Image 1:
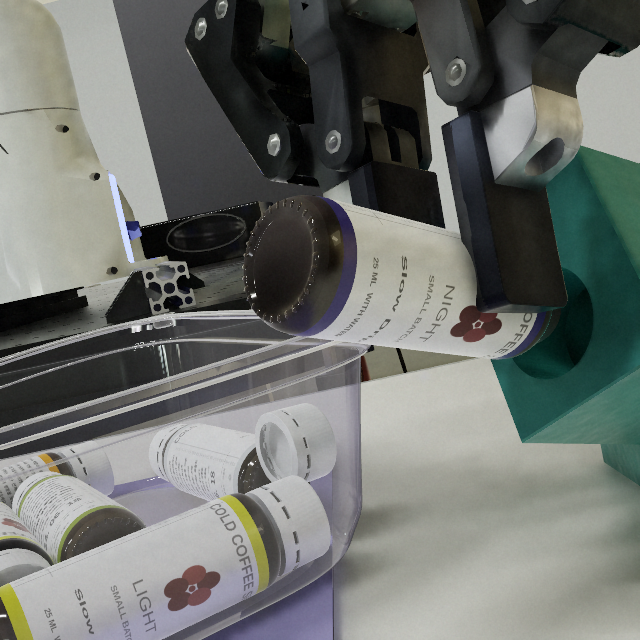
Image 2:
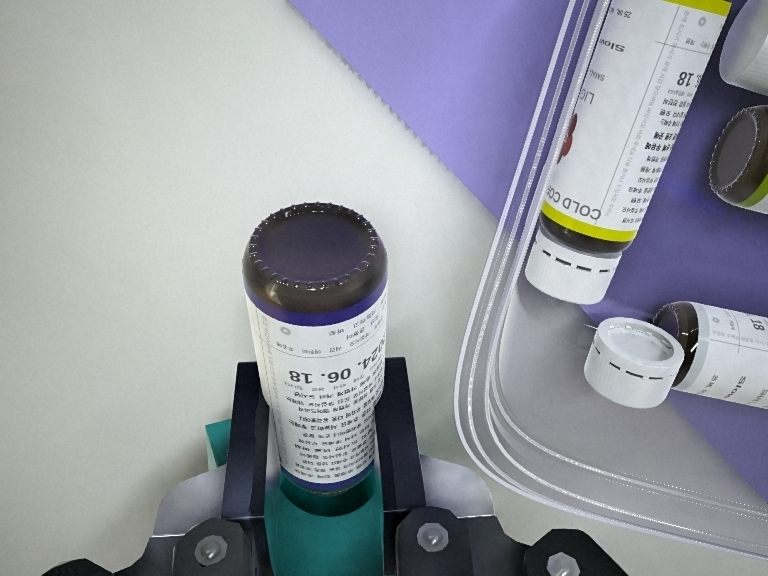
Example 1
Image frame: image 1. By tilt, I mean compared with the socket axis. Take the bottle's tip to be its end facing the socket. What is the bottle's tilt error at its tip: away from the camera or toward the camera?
The tip is off by 7° away from the camera.

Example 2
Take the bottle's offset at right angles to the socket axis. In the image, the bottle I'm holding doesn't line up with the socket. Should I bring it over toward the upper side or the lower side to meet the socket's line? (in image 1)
lower

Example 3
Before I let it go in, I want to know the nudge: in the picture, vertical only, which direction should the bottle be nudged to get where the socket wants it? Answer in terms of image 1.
Down

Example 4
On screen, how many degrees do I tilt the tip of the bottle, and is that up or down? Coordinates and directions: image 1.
2°, up

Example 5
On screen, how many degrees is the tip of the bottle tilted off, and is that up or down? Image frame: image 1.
2°, down

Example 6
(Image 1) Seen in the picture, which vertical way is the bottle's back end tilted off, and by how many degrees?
Up, 2°
